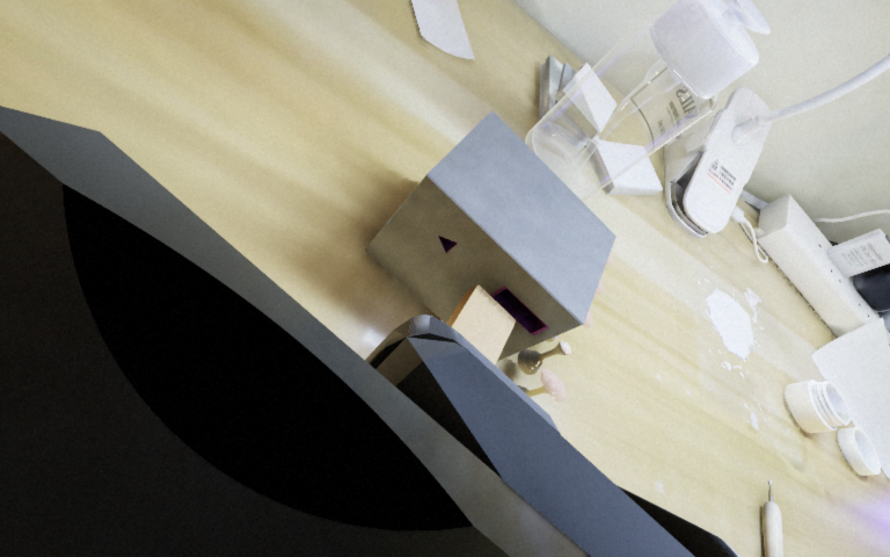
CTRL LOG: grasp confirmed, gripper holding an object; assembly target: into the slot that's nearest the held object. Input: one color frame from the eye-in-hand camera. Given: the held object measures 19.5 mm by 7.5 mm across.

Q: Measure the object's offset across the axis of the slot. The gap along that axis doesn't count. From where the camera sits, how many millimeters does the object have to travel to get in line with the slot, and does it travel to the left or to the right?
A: 10 mm, to the right
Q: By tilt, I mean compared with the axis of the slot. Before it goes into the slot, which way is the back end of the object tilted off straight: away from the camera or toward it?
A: The back end is tilted 4° toward the camera.
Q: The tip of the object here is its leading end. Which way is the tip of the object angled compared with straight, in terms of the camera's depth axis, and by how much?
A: Away from the camera, 4°
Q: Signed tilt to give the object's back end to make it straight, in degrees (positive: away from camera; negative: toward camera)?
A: +4°
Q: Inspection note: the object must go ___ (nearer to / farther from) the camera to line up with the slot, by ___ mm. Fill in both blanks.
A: Farther from, 2 mm
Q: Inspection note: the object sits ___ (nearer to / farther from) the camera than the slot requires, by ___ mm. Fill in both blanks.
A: Nearer to, 2 mm
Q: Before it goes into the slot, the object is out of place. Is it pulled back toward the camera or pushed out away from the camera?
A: Pulled back
